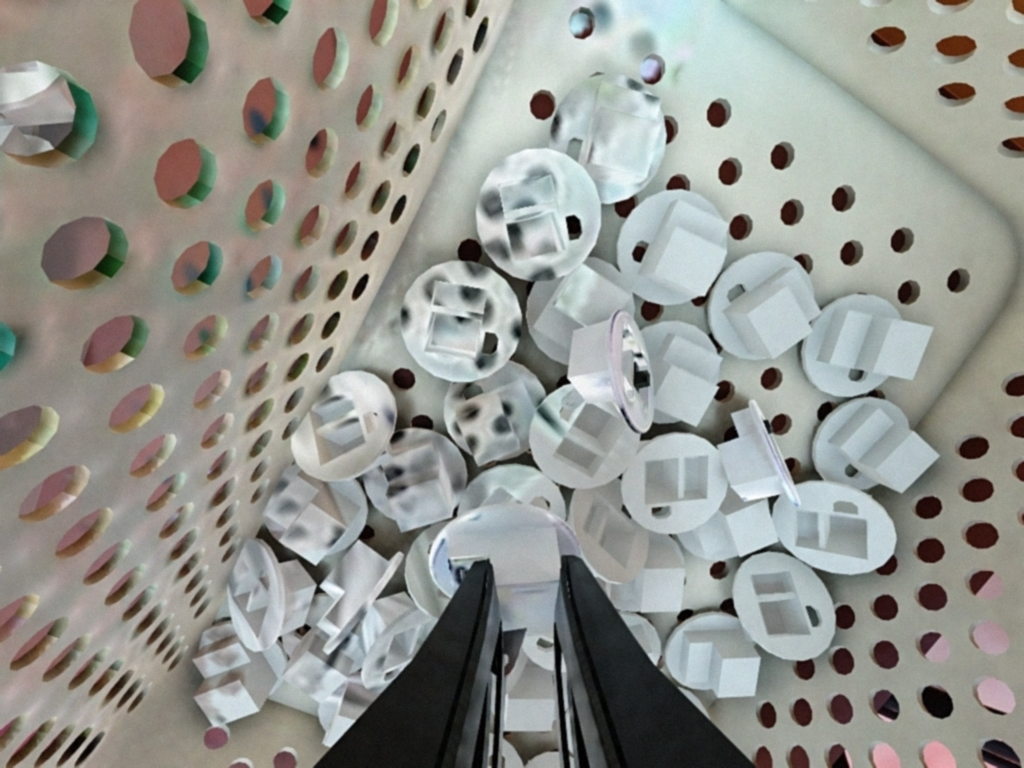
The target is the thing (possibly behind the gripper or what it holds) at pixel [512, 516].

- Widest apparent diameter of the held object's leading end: 147 px
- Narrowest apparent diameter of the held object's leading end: 103 px
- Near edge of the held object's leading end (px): (498, 498)
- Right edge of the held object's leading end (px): (577, 546)
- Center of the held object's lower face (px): (504, 553)
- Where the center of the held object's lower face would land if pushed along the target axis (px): (499, 485)
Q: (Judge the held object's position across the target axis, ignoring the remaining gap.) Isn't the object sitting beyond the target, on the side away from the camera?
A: No
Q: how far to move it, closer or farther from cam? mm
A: farther, 10.6 mm
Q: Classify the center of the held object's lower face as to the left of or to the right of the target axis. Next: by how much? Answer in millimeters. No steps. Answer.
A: Left, 2.8 mm
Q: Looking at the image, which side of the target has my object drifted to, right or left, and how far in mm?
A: Left, 2.8 mm
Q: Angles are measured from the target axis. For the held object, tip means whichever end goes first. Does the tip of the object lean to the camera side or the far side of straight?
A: It leans to the camera side, by 15°.
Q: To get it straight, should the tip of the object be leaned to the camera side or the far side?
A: Lean it 15° to the far side.
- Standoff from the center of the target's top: 34.9 mm
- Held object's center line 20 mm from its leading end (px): (510, 639)
